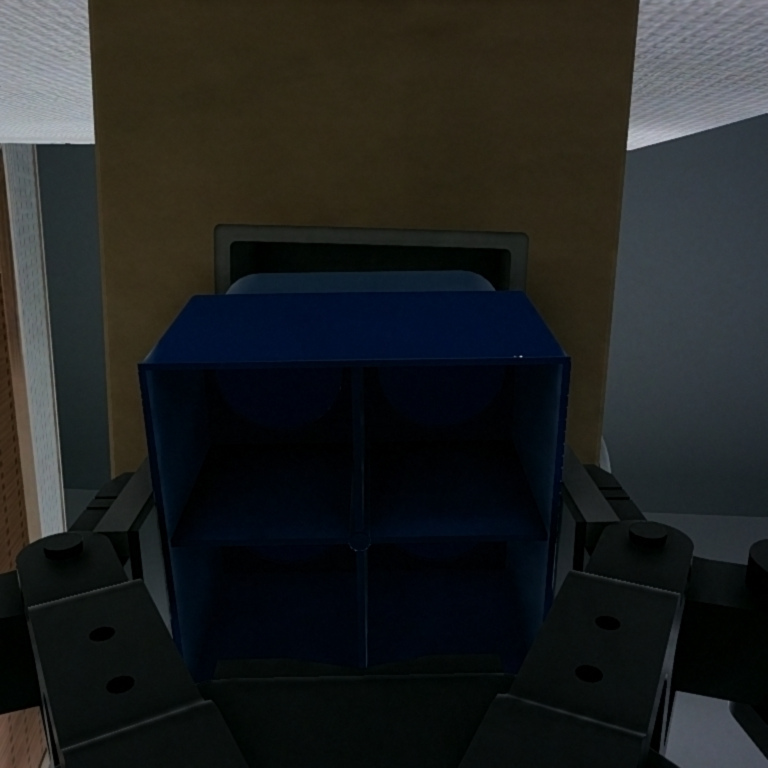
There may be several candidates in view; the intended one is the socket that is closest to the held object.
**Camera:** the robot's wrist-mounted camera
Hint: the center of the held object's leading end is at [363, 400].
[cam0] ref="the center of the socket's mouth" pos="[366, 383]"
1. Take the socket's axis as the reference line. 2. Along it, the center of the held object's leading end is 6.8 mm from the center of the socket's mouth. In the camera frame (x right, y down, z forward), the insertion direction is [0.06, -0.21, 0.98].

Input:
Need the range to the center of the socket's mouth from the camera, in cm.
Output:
18.7 cm
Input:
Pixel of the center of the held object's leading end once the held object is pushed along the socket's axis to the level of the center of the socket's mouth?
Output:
[365, 394]
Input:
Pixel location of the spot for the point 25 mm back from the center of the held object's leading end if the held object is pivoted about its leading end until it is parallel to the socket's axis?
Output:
[352, 430]
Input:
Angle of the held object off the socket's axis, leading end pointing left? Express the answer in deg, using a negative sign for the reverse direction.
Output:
4
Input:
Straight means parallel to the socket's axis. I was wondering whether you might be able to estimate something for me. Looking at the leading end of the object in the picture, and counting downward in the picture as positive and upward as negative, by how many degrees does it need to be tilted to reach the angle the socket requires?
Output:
+10°
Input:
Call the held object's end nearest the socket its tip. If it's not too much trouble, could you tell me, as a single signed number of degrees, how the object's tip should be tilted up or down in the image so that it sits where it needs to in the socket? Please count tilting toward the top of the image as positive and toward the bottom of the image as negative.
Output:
-10°
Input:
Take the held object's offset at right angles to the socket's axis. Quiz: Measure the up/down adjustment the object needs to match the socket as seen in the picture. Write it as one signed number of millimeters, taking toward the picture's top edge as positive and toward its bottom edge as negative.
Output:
+2.7 mm
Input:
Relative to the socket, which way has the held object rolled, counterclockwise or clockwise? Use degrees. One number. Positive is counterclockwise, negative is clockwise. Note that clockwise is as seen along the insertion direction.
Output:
2
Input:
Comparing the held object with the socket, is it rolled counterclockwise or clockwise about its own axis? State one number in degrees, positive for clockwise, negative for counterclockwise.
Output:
-2
